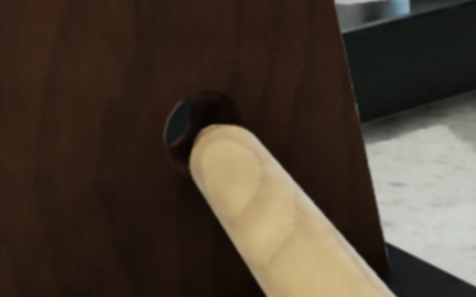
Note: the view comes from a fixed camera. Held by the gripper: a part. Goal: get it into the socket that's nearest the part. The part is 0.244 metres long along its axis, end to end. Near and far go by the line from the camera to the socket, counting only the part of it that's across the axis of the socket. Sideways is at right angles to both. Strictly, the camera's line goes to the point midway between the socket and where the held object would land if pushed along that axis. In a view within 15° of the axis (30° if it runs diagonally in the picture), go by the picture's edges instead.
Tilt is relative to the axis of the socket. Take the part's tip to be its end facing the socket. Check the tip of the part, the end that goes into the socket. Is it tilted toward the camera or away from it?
Away from it

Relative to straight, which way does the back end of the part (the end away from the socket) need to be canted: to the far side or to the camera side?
Far side

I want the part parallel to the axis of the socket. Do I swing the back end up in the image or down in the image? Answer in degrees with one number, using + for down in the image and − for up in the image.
-9

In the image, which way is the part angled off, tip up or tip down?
Tip up
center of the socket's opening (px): x=203, y=133
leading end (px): x=215, y=146
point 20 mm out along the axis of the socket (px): x=299, y=180
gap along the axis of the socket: 0.4 cm
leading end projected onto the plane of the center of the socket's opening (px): x=197, y=137
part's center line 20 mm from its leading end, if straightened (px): x=317, y=196
